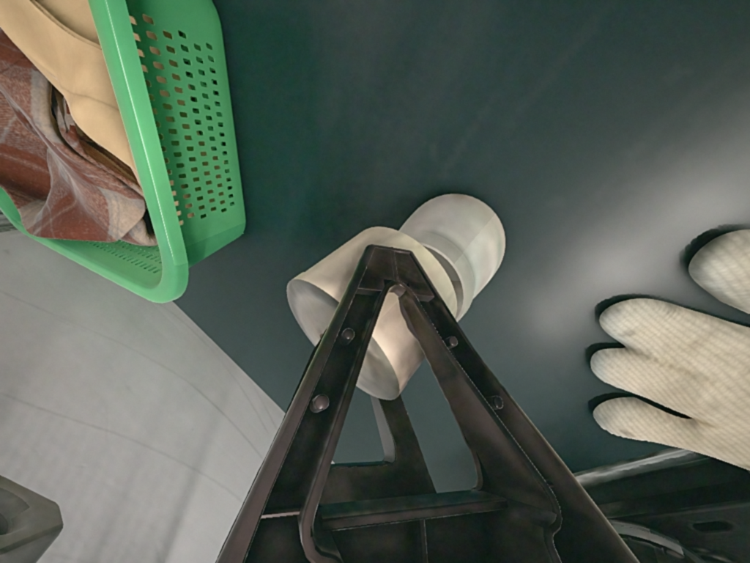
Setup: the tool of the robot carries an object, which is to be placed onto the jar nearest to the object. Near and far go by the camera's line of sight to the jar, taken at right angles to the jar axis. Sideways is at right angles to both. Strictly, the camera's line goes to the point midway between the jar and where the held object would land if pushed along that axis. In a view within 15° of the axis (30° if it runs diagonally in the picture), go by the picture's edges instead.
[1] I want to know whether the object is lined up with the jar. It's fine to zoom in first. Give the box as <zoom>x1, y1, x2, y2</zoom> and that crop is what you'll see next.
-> <zoom>270, 170, 490, 390</zoom>
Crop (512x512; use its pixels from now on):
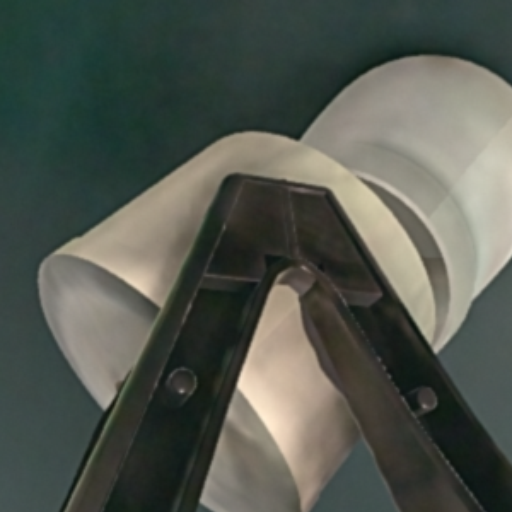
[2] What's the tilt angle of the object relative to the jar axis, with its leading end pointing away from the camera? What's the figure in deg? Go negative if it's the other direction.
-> -23
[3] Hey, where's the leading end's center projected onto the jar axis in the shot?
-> (307, 310)
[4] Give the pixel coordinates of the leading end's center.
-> (299, 265)
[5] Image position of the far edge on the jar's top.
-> (264, 352)
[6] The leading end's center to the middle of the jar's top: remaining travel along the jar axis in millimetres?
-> 11.3 mm
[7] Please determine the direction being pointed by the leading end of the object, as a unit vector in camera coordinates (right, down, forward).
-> [0.64, -0.57, 0.51]
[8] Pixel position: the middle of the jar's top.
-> (329, 284)
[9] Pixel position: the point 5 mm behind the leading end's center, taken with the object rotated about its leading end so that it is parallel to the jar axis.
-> (288, 277)
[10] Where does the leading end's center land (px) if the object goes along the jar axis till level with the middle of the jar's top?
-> (322, 242)
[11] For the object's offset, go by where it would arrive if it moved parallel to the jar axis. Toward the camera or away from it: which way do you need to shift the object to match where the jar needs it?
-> Away
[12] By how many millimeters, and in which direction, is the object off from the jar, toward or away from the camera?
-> 5.8 mm toward the camera
